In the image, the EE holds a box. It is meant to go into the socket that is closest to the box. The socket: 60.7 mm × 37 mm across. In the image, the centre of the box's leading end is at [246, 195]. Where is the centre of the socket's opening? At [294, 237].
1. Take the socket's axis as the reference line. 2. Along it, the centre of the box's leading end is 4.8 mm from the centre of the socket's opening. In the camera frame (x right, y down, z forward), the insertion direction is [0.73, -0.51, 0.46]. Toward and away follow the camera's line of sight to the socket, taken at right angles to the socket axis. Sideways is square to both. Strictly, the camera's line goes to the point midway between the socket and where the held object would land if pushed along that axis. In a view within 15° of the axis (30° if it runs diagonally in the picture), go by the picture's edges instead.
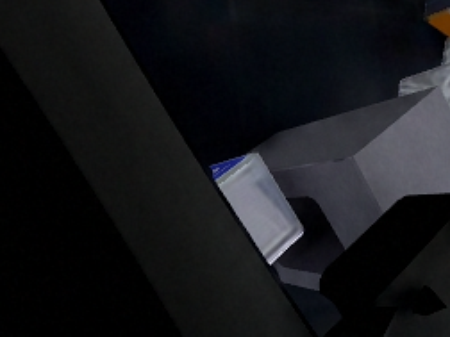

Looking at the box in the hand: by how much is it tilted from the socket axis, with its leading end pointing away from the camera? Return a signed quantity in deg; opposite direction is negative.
5

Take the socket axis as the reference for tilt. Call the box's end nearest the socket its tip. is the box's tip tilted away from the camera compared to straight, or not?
yes

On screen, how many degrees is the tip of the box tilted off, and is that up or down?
3°, up

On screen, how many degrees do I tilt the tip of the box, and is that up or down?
3°, down

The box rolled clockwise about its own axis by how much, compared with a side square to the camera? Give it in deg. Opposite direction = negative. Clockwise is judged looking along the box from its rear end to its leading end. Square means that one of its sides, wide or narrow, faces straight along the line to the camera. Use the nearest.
14
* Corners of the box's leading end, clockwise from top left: [196, 169], [260, 149], [307, 227], [235, 230]
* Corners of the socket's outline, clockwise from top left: [238, 200], [314, 195], [363, 281], [280, 266]
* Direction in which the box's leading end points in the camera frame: [0.67, -0.51, 0.54]
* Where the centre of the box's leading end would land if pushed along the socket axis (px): [255, 189]
